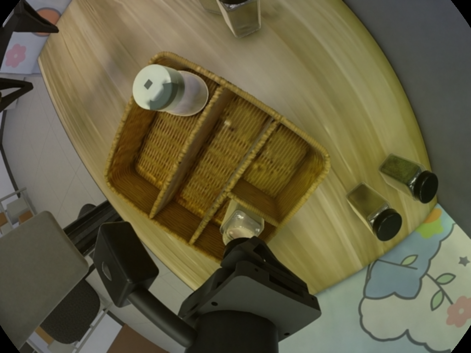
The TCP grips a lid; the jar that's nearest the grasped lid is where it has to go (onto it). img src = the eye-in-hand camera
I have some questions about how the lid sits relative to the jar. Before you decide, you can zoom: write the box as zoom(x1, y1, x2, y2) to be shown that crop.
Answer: zoom(190, 200, 290, 300)
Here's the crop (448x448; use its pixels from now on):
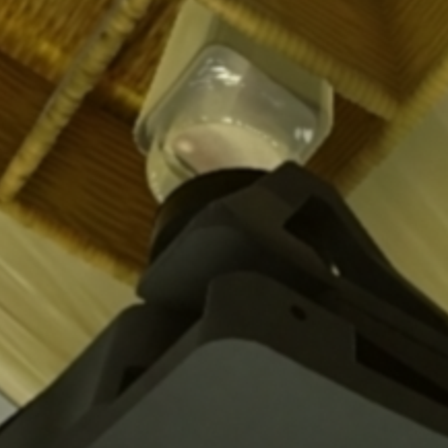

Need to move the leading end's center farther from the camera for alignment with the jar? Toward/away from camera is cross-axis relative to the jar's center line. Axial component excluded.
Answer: No

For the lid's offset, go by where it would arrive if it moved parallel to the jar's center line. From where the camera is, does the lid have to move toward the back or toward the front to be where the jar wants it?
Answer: front

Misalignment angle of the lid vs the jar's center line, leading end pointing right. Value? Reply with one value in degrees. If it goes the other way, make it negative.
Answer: -4
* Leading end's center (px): x=242, y=237
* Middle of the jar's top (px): x=221, y=178
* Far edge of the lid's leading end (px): x=230, y=298
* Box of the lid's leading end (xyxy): [152, 165, 333, 299]
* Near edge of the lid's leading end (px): x=256, y=166
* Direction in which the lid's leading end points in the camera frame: [0.07, -0.31, 0.95]
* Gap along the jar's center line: 12.0 mm
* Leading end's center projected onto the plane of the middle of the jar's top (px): x=247, y=207
